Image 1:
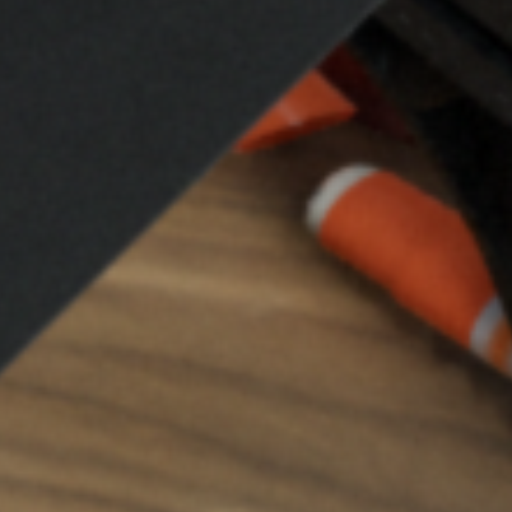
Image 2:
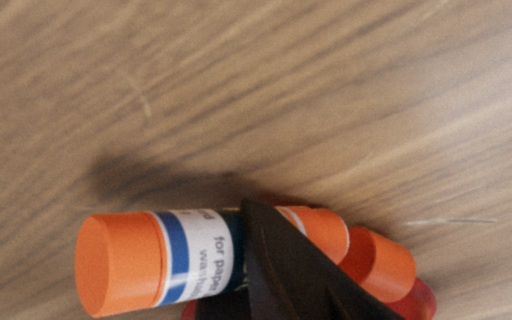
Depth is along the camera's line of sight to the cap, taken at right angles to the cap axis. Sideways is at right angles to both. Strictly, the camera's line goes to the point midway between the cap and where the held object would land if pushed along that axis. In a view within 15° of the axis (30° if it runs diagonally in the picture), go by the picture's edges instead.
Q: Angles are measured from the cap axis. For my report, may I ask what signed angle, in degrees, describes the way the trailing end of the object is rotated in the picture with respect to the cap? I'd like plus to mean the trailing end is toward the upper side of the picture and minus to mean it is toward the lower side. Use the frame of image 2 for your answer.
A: -19°
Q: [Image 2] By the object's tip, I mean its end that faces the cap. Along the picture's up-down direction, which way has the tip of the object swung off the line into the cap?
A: Upward
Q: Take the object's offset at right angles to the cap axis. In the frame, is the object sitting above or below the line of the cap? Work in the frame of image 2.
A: Above
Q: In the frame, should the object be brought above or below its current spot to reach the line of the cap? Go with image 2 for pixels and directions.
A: Below
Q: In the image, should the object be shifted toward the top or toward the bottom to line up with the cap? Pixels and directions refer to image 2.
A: Toward the bottom
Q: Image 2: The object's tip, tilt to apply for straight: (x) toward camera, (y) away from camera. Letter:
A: x
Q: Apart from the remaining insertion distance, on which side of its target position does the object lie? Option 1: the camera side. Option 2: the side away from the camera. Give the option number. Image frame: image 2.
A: 2
